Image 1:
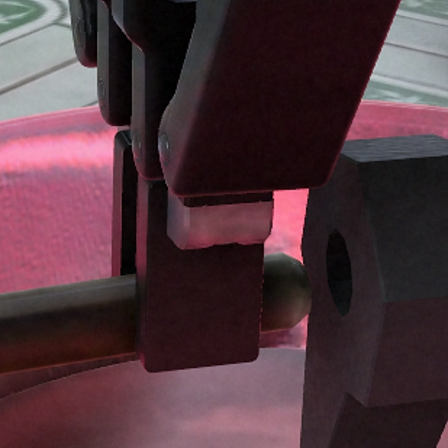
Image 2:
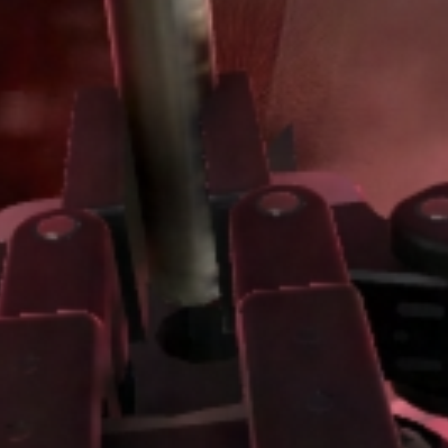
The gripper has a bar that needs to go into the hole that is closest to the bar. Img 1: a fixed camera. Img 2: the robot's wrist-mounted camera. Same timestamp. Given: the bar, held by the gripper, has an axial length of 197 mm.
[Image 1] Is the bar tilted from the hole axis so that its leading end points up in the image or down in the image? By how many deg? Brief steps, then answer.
Leading end at (310, 287)
50 mm back along its center line: (55, 326)
If it were straight, that would be at (52, 312)
The difference has a component of 14.0 px down in the image
At about 5.38 px/mm, that's 14.0 / 5.38 = 2.6 mm
Its rear end leans asin(2.6 / 50) = 3° that way, so its leading end points up in the image
Answer: up, 3°

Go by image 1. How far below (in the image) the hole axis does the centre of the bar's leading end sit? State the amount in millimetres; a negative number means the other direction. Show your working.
Leading end at (310, 287), hole at (338, 272)
Gap along the axis ≈ 6.2 mm
Pushed straight in, it lands at (341, 284)
Its miss has a component of 11.2 px down in the image
Scale that way ≈ 5.15 px/mm
Offset = 11.2 / 5.15 = 2.2 mm
Answer: 2.2

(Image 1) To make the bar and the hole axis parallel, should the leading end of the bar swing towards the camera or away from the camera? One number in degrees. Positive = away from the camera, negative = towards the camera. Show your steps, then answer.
If it were straight, the bar would be seen about 74° from end-on
It's seen about 74° from end-on
Its rear end leans 74 - 74 = 0°
Answer: 0
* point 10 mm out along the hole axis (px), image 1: (289, 277)
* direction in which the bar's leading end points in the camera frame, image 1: [0.94, -0.15, 0.29]
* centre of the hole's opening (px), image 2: (206, 332)
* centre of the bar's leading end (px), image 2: (192, 297)
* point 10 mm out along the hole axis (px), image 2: (202, 282)
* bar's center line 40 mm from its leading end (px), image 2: (165, 67)
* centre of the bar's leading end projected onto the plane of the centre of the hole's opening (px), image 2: (195, 327)

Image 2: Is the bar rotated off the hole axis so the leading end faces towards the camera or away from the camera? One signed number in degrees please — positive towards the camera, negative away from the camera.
3

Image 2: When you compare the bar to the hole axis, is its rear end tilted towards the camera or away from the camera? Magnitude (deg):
away, 3°
